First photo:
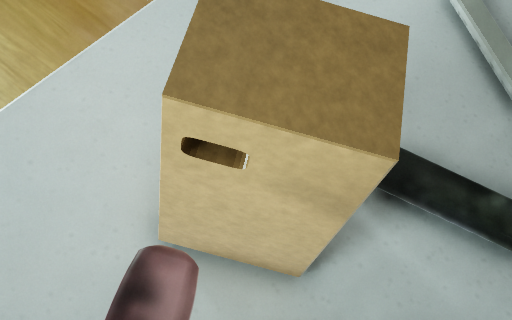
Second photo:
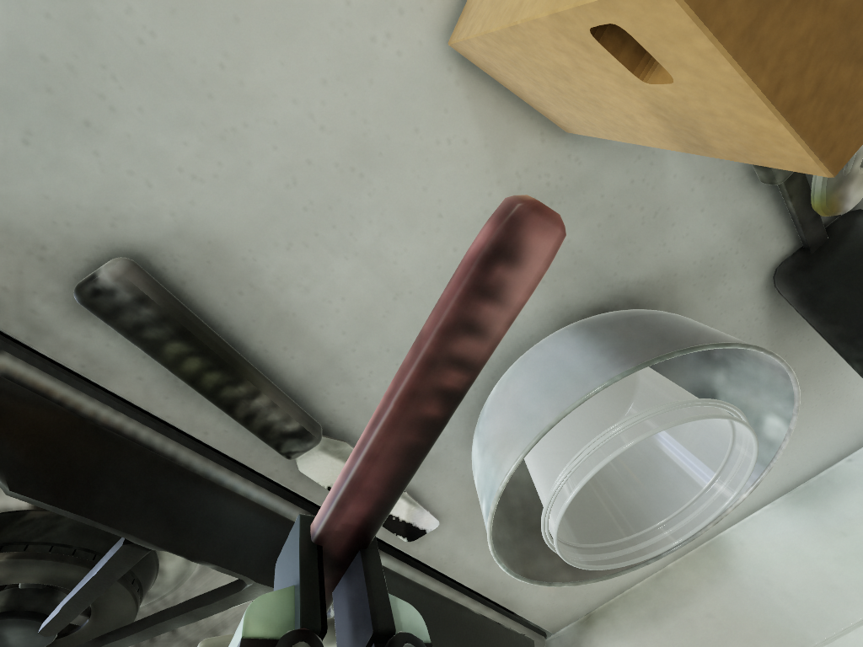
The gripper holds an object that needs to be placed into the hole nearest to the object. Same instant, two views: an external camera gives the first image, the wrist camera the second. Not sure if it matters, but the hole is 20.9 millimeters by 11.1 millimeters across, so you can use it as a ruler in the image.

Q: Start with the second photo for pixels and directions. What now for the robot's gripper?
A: Shift the object 6.2 mm farther from the camera. Then guide it straight in.
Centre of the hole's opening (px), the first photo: [215, 153]
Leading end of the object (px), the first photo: [171, 251]
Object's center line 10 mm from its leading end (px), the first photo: [159, 288]
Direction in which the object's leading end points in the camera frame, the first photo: [0.21, -0.83, 0.52]
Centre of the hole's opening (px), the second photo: [632, 56]
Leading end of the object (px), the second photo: [542, 203]
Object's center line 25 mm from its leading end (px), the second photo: [486, 296]
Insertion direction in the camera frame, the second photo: [0.47, -0.82, -0.34]
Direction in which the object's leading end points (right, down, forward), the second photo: [0.47, -0.82, -0.33]
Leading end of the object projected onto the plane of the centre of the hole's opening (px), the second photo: [639, 44]
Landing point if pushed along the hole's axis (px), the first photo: [205, 141]

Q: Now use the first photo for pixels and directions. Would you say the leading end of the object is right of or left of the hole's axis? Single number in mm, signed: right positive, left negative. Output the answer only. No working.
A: -3.6

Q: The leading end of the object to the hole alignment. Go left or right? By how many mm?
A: 3.6 mm right
